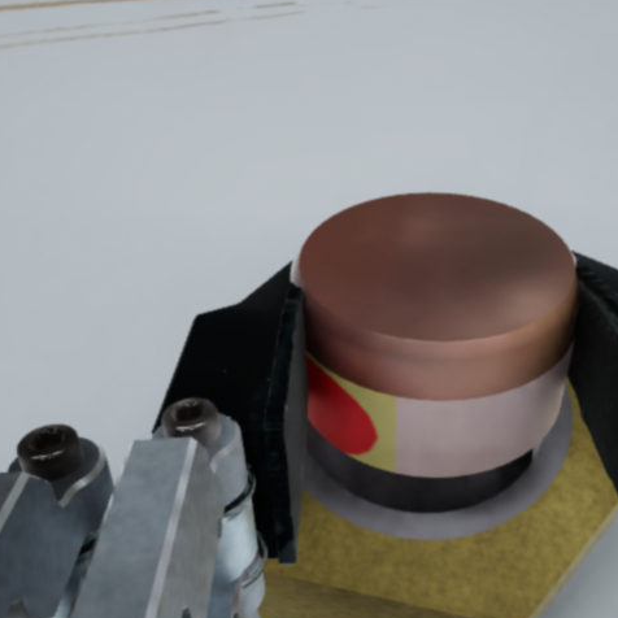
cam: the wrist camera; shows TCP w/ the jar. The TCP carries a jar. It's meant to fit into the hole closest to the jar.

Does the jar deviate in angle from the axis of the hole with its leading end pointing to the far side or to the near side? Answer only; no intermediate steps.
Near side
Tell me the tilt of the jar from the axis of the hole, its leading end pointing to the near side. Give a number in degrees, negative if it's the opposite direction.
12.5
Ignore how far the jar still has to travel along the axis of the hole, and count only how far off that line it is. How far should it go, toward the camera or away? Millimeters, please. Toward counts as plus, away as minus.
-2.2 mm
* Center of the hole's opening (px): [418, 397]
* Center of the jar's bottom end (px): [427, 384]
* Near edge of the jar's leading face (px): [413, 480]
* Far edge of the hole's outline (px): [430, 303]
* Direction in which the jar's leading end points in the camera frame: [0.03, 0.78, 0.63]
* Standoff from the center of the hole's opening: 7.5 mm
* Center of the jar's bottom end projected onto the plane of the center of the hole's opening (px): [424, 407]
